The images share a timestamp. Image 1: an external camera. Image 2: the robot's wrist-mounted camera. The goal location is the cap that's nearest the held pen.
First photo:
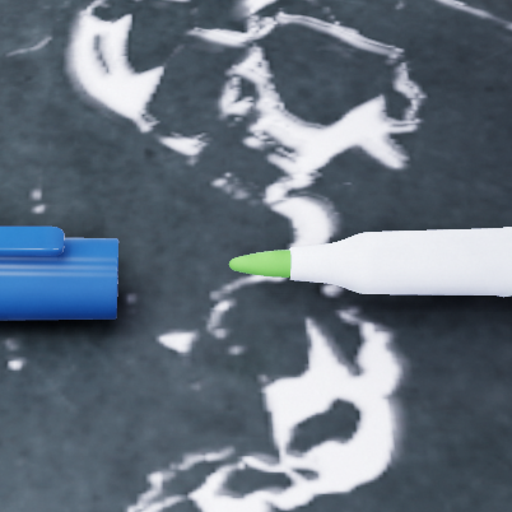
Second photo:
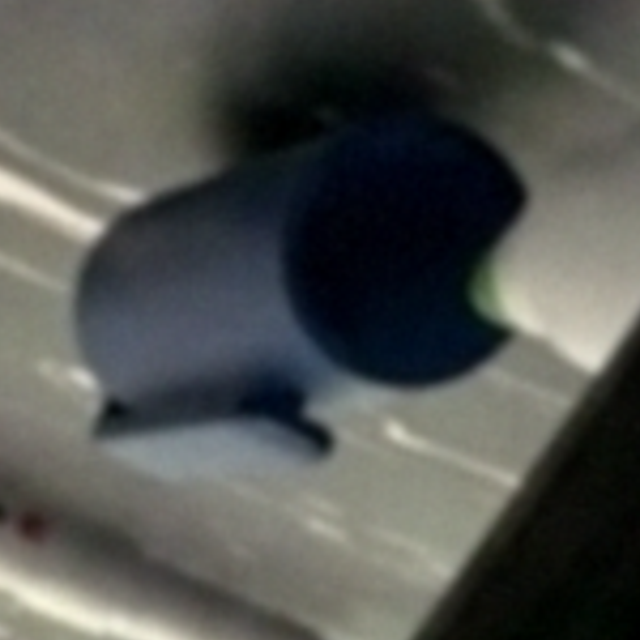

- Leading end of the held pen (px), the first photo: [229, 264]
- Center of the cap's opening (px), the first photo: [117, 279]
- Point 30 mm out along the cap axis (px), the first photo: [351, 279]
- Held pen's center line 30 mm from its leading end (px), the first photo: [472, 261]
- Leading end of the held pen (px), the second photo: [488, 289]
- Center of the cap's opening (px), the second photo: [414, 251]
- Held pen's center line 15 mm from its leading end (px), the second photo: [618, 258]
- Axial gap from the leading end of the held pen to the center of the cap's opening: 14.3 mm
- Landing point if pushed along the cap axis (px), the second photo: [382, 312]
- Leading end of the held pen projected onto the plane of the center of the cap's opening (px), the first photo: [117, 264]
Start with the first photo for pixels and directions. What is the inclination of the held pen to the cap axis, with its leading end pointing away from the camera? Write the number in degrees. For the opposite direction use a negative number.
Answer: 0
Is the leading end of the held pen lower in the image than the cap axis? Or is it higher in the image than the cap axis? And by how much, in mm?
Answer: Higher, 1.9 mm
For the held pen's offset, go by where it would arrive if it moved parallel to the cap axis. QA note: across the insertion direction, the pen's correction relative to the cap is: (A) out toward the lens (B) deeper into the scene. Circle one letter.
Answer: B
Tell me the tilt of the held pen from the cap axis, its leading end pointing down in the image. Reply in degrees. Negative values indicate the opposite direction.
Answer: 1
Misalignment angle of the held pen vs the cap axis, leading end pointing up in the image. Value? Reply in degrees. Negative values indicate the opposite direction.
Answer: -1
